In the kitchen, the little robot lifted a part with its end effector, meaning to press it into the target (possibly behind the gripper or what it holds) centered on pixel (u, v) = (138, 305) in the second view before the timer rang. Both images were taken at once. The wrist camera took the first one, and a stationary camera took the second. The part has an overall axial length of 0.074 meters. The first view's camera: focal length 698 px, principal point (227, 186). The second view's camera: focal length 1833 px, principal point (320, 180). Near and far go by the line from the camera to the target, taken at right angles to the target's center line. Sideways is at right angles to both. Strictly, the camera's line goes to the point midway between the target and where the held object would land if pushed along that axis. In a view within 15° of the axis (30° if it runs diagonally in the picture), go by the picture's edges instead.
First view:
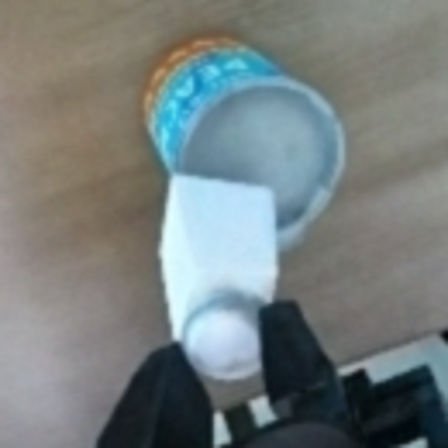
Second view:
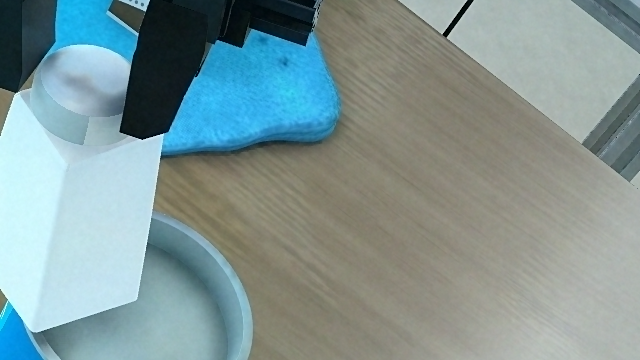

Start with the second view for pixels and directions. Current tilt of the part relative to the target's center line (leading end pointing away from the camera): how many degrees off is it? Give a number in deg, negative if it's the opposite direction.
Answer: -2
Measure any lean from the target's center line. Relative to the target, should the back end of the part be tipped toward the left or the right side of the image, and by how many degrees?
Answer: Toward the right side, 9 degrees
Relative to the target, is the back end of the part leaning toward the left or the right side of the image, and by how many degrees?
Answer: Toward the left side, 9 degrees
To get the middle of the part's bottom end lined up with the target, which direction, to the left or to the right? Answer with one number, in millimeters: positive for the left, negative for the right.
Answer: -25
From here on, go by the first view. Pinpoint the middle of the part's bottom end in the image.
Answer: (213, 219)
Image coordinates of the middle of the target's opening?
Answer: (261, 164)
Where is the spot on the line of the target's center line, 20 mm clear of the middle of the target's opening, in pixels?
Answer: (278, 185)
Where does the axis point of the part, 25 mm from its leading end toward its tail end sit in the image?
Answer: (219, 254)
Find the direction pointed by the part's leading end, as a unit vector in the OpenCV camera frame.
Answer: [-0.09, -0.44, 0.90]
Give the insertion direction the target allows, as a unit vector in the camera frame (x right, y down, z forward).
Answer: [-0.26, -0.39, 0.88]
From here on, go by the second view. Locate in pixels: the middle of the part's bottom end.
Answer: (50, 269)
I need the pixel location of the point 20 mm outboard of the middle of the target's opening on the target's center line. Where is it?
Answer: (163, 265)
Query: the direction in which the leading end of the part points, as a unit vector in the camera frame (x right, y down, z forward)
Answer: [-0.26, 0.67, 0.69]
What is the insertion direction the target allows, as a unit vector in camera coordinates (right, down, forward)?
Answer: [-0.40, 0.57, 0.72]
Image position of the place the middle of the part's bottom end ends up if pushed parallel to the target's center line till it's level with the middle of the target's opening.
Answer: (44, 279)
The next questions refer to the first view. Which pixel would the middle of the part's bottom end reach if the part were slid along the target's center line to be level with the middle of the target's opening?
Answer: (210, 213)
